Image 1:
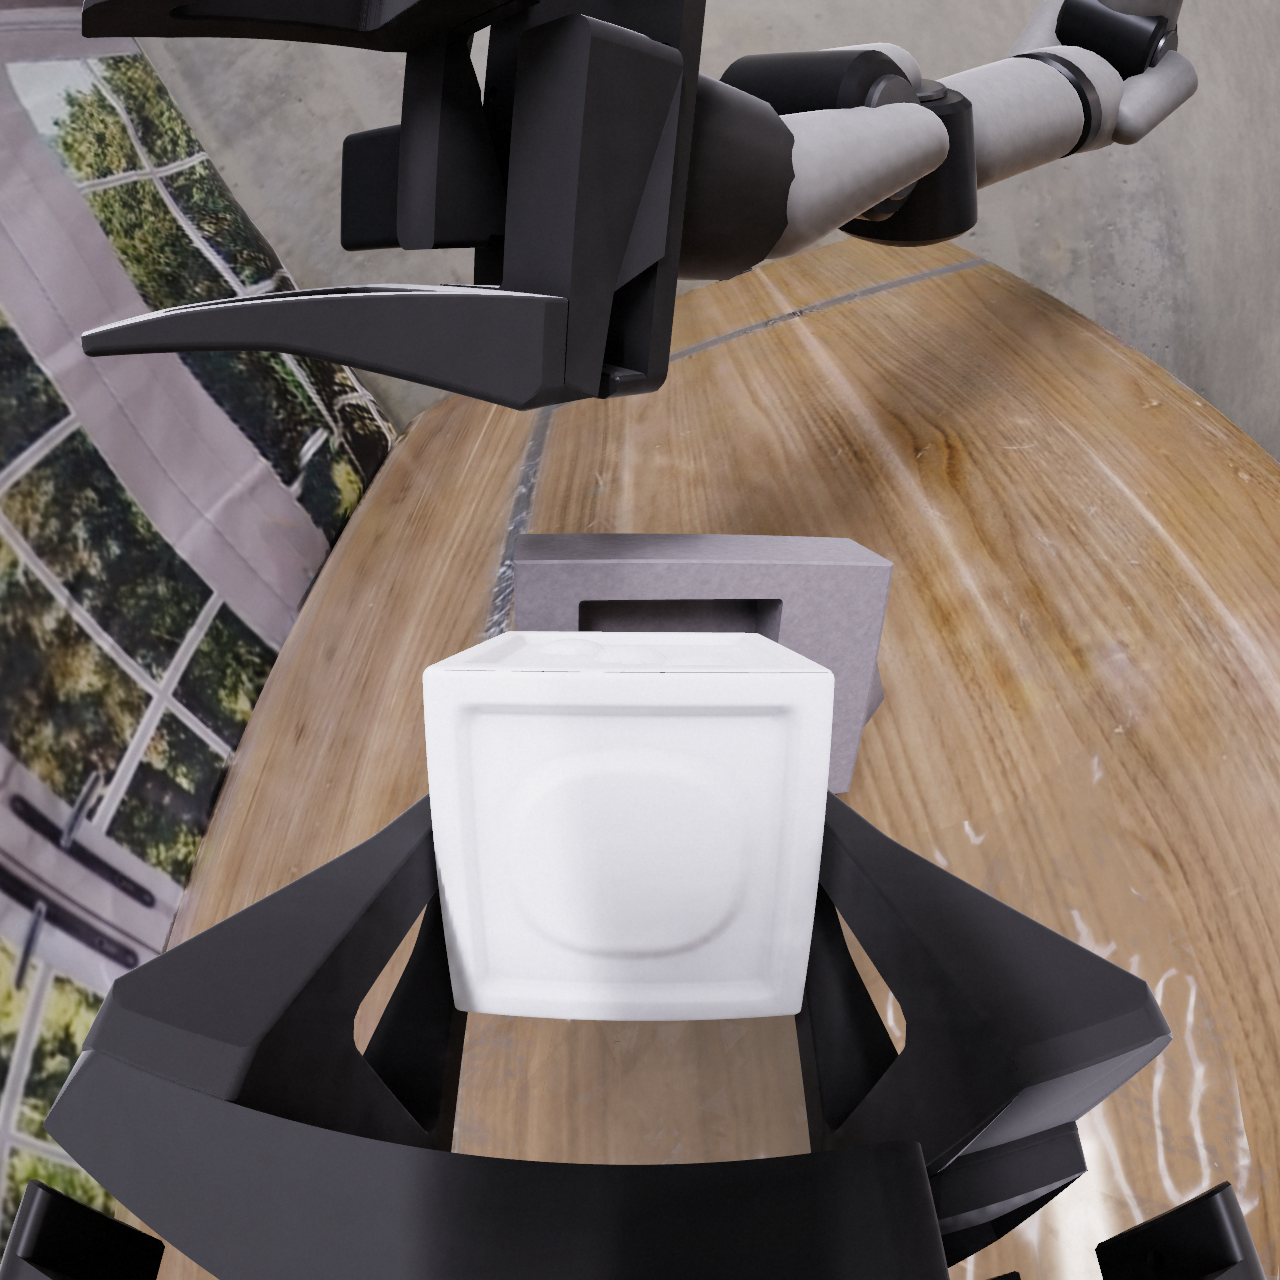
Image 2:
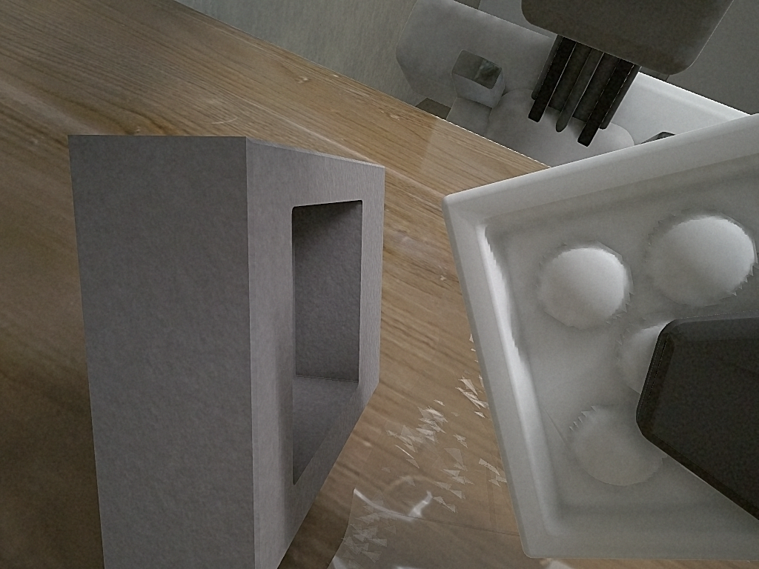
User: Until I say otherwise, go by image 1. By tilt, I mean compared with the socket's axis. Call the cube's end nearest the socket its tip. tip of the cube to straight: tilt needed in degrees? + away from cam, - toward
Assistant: -18°
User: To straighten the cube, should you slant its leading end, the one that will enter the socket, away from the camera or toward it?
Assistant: toward
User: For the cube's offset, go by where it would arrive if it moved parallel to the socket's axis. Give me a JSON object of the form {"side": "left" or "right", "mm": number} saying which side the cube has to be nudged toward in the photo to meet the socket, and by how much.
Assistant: {"side": "right", "mm": 15}
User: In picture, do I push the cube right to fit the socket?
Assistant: Yes
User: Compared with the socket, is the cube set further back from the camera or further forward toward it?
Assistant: Further forward
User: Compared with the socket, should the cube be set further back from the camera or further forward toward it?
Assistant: Further back
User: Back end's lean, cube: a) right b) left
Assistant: b
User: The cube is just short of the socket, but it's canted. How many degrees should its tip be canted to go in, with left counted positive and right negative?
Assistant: +3°
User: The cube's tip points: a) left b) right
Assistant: b
